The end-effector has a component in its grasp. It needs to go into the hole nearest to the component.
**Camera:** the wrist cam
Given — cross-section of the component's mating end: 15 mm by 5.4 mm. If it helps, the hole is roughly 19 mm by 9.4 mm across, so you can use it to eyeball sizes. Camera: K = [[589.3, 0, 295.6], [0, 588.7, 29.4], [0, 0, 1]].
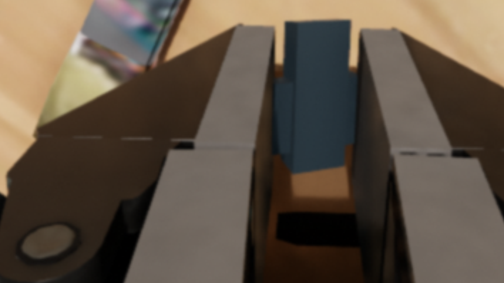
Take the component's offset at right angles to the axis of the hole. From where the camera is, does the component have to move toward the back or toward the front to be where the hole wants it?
back
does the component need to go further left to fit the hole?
no
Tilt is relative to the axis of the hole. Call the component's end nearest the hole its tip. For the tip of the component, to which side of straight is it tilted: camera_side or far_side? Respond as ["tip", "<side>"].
["tip", "camera_side"]
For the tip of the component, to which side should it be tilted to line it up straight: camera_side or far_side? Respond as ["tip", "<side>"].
["tip", "far_side"]
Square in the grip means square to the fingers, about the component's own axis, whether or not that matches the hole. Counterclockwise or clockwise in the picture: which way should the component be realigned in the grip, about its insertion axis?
clockwise
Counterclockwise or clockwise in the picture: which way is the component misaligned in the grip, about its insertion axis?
counterclockwise
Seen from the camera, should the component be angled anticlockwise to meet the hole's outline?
No
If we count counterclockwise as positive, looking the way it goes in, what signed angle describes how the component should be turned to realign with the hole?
-24.9°
